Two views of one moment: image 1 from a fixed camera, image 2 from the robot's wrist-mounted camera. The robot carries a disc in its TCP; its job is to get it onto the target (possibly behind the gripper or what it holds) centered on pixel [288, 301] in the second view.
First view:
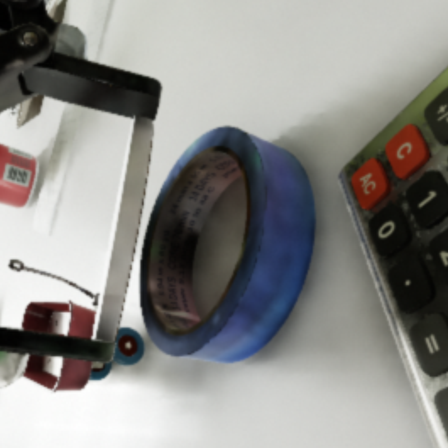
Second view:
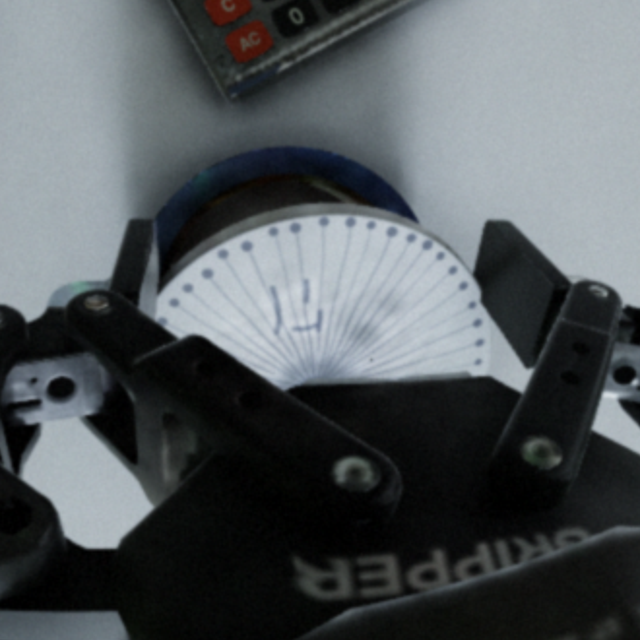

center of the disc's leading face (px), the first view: (129, 241)
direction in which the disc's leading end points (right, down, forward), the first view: [0.96, 0.18, 0.20]

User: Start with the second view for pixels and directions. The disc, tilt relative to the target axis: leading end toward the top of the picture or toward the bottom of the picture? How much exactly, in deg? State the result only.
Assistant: up, 20 degrees

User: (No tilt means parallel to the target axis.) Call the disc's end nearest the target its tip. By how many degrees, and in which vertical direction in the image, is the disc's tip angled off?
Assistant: 20° up
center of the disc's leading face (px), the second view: (311, 369)
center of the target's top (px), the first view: (191, 240)
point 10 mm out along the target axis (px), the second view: (293, 307)

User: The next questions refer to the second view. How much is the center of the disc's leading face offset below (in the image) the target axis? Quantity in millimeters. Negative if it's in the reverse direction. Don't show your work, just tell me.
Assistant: +15.6

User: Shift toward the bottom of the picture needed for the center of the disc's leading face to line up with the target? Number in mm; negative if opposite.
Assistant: -15.6
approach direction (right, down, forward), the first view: [0.83, 0.20, 0.52]
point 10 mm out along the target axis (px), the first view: (170, 233)
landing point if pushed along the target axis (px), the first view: (171, 253)
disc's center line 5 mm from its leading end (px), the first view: (117, 239)
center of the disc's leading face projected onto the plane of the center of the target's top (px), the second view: (300, 349)
